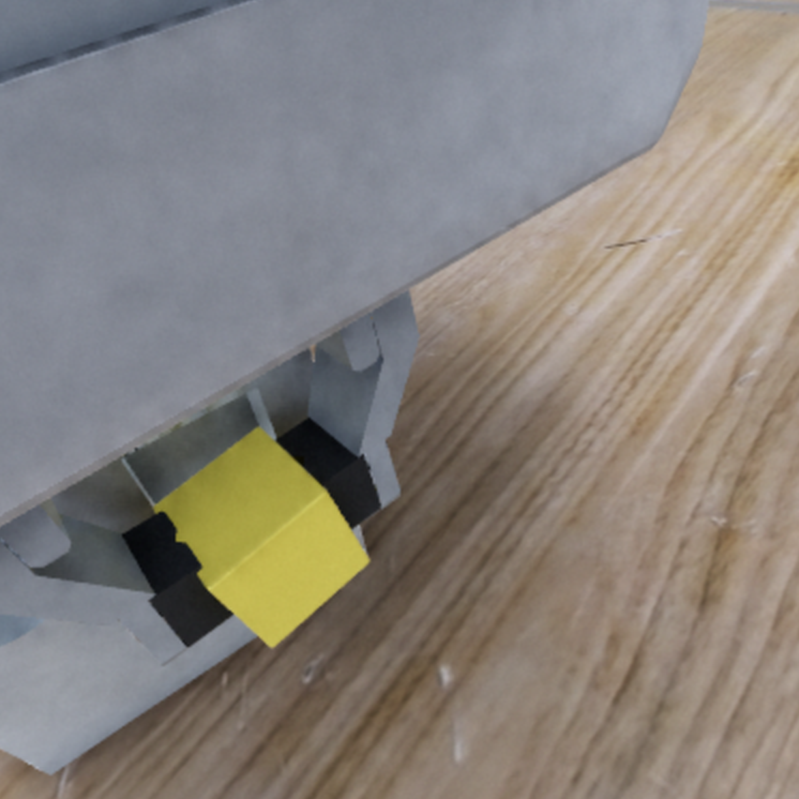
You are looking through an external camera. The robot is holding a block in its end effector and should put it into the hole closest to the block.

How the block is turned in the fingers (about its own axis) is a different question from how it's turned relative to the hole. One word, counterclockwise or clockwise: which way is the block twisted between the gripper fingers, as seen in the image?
counterclockwise
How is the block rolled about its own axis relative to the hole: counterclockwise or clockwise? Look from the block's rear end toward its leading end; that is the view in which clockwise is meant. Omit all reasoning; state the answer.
counterclockwise
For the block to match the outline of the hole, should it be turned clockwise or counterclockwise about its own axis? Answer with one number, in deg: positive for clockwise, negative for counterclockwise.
9
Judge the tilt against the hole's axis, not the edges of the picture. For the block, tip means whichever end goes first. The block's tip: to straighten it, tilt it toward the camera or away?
Toward, by 4°.
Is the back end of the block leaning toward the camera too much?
Yes
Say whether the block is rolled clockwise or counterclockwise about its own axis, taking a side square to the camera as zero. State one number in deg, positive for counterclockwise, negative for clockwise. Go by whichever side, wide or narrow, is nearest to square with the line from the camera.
0
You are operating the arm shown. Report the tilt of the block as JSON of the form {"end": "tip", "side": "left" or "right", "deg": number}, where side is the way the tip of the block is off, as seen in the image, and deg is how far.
{"end": "tip", "side": "left", "deg": 4}
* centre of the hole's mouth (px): (216, 469)
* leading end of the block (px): (236, 501)
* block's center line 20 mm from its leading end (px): (285, 559)
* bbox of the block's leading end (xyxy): [150, 424, 307, 571]
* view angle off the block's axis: 43 degrees
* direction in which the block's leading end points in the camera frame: [-0.62, -0.47, 0.63]
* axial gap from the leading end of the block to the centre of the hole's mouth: 8.9 mm
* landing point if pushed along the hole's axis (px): (218, 475)
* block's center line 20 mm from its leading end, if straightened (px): (282, 567)
